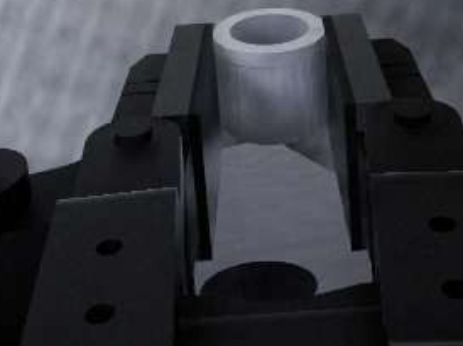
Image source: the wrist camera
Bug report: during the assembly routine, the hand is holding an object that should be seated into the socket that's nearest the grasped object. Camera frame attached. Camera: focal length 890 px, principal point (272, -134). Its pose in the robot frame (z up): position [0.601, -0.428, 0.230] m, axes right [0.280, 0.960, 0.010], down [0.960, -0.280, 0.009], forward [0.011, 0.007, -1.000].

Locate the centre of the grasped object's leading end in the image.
(274, 119)
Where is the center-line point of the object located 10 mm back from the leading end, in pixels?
(271, 65)
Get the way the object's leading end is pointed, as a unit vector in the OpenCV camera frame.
[0.05, 0.98, 0.21]
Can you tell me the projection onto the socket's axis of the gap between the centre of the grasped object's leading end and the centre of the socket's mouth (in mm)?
27.2
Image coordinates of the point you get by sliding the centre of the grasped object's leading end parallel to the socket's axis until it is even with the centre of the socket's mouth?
(286, 276)
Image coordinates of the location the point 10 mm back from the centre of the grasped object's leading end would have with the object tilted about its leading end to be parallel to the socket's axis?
(270, 61)
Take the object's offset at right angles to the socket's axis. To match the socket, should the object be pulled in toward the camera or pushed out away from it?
Pulled in
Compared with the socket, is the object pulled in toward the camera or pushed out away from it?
Pushed out
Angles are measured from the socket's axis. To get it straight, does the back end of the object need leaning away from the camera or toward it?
Away from the camera
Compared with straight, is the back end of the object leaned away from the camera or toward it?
Toward the camera
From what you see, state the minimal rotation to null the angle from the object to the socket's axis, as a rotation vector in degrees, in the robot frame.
[-2, -11, 1]
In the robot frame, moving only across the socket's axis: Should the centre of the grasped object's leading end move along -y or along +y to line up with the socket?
-y
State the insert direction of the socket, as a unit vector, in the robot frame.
[0.98, -0.21, 0.00]
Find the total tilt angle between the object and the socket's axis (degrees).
12
